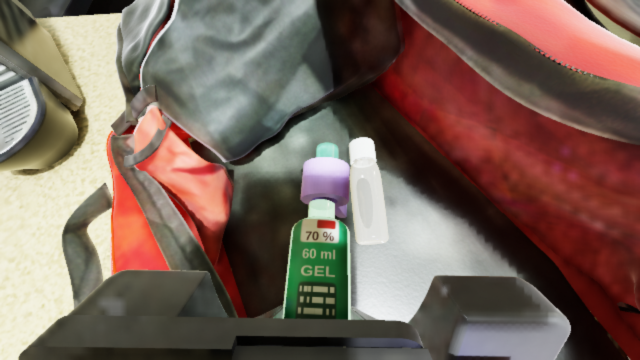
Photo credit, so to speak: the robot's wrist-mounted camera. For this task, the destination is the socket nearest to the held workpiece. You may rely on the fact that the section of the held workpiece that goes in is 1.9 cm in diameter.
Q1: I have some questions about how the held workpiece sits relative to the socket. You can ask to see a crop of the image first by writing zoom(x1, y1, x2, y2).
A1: zoom(240, 180, 410, 350)
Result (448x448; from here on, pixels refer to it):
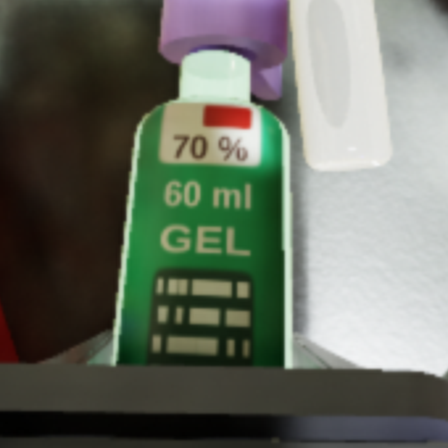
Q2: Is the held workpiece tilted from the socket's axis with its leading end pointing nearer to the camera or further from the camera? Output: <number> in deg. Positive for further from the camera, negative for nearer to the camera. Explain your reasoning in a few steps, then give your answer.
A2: If it were straight, the held workpiece would be seen about 74° from end-on
It's seen about 65° from end-on
Its back end leans 74 - 65 = 9° nearer to the camera, so its leading end points further from the camera
Final answer: +9
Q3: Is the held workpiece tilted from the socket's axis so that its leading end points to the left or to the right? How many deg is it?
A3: 0 degrees
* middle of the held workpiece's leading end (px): (216, 66)
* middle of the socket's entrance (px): (223, 55)
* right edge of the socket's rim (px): (257, 57)
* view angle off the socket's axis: 73 degrees
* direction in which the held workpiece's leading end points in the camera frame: [0.05, -0.86, 0.51]
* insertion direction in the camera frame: [0.06, -0.93, 0.37]
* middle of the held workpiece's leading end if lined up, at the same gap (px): (222, 70)
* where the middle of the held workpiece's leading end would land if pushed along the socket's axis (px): (216, 51)
